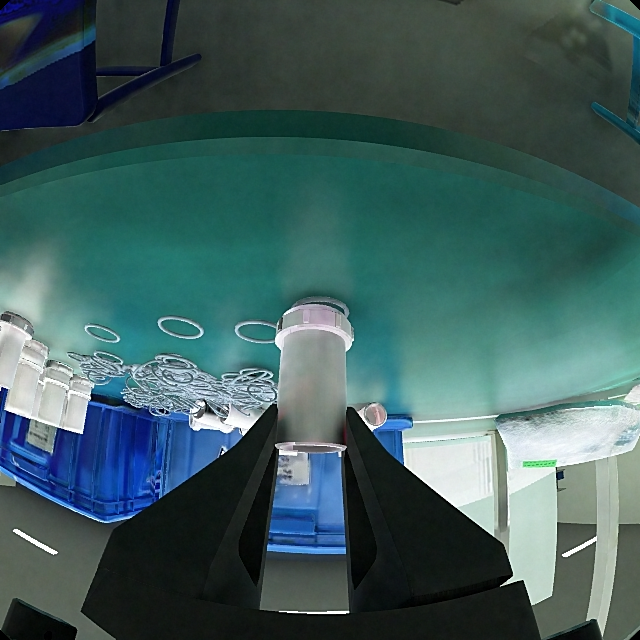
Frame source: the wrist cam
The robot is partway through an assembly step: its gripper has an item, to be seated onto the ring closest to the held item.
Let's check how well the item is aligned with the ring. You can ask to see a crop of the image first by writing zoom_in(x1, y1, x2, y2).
zoom_in(210, 250, 430, 470)
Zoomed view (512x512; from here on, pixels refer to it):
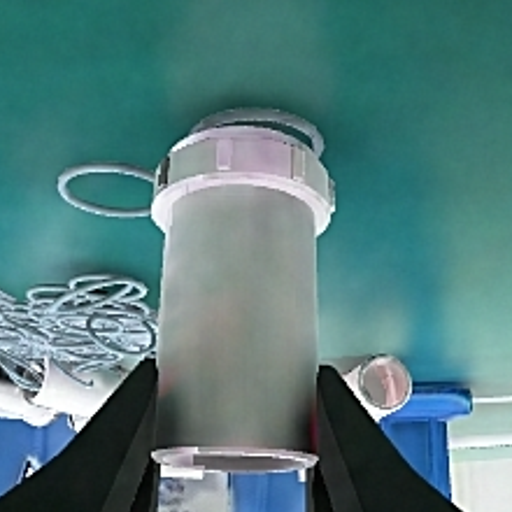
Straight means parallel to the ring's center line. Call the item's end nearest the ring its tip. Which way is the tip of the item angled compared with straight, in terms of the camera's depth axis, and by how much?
Away from the camera, 4°
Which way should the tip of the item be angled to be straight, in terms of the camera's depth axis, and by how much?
Toward the camera, 4°
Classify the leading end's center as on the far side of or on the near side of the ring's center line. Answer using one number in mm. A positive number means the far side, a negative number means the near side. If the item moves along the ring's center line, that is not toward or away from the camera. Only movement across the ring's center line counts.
0
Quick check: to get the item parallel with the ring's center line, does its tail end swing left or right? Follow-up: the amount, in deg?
0 degrees
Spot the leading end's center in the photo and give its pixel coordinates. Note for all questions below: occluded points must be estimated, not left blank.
(242, 166)
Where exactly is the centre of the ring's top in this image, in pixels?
(254, 150)
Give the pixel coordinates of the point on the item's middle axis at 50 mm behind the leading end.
(234, 461)
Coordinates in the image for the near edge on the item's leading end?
(243, 122)
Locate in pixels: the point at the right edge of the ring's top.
(323, 152)
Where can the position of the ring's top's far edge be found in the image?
(253, 180)
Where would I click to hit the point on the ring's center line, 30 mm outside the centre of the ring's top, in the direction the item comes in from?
(251, 317)
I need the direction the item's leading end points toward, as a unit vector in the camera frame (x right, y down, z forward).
[0.02, -0.85, 0.52]
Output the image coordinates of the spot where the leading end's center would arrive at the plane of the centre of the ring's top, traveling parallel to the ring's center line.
(243, 150)
